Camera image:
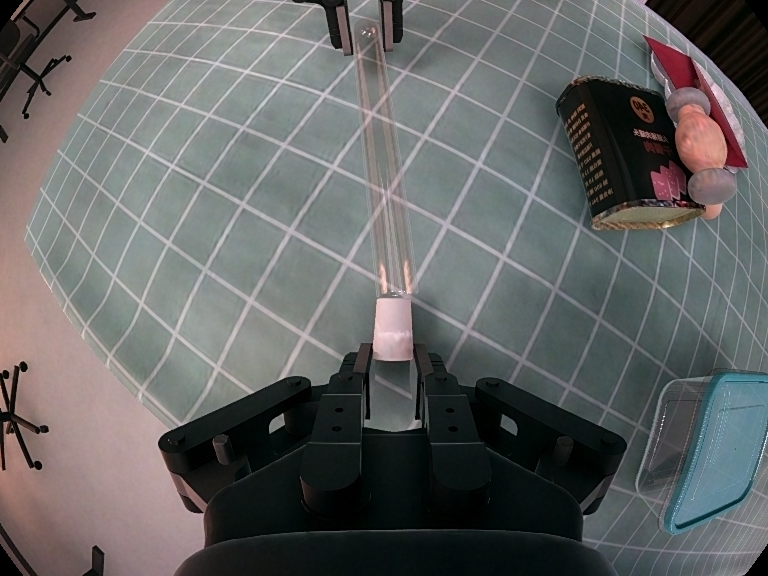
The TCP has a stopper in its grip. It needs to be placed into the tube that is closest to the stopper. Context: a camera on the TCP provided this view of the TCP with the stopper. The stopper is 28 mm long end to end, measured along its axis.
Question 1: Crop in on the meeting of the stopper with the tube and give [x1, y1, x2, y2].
[330, 260, 450, 380]
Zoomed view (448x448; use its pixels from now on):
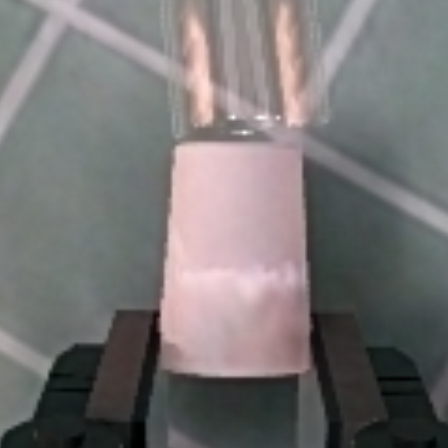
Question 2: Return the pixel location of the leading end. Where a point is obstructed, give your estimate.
(238, 145)
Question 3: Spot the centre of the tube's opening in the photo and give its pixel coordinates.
(251, 129)
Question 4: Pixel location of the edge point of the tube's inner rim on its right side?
(323, 121)
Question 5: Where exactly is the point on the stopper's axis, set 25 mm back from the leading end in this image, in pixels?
(235, 343)
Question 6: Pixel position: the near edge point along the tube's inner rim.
(251, 122)
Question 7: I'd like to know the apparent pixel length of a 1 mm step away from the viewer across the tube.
0.7
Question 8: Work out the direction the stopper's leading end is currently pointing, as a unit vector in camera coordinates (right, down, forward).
[0.02, -1.00, 0.09]
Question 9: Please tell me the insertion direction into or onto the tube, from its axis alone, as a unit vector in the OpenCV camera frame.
[-0.10, -0.99, 0.11]
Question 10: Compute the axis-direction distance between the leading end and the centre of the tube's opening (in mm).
1.8 mm
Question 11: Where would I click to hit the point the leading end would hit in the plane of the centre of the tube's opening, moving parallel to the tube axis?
(236, 130)
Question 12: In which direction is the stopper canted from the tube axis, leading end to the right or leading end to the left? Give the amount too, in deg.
right, 7°
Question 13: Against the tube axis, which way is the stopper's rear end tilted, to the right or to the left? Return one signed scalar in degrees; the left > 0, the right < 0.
7
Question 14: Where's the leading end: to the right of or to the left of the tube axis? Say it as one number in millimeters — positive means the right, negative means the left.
-1.9
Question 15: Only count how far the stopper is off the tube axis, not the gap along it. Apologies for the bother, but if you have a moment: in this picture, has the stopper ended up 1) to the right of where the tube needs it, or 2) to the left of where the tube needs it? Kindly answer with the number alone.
2
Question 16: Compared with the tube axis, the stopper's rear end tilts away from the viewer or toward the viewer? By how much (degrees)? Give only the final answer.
away, 1°
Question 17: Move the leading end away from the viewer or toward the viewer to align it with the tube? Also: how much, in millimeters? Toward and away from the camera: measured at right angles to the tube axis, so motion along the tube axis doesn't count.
Hard to tell from this view: probably between 10.0 mm toward and 13.0 mm away. I'd look again from closer, or from another side.
